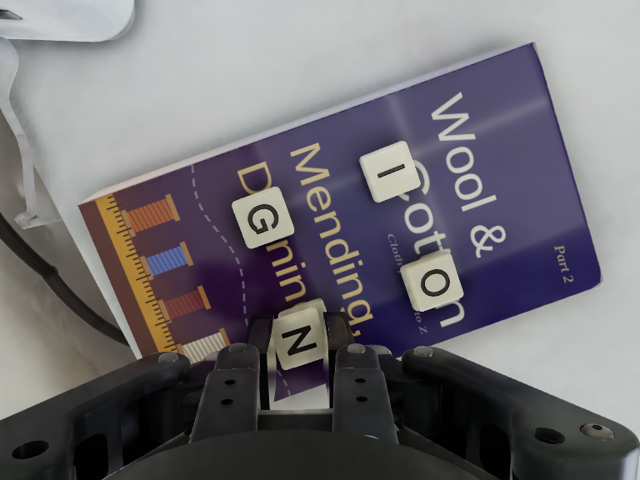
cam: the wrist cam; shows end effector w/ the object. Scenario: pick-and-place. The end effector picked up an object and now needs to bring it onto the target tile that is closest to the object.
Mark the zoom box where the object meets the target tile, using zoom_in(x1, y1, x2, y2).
zoom_in(250, 270, 370, 390)
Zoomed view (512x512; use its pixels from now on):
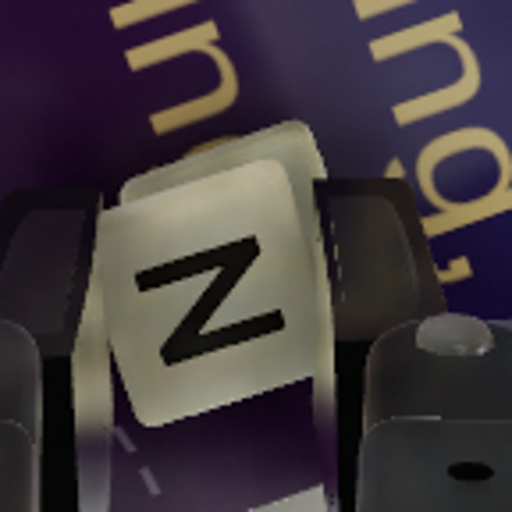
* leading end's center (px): x=210, y=285
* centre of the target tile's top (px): x=245, y=253
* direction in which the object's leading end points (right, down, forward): [-0.04, -0.14, 0.99]
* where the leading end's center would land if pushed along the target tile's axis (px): x=210, y=250
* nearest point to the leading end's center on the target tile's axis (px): x=247, y=288
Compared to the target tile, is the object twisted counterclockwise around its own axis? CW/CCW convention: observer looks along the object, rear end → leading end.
no
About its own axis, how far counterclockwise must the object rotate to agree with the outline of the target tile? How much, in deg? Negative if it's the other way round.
2.3
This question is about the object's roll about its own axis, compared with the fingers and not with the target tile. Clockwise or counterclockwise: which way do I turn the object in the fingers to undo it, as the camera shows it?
clockwise
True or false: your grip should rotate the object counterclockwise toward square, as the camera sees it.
False
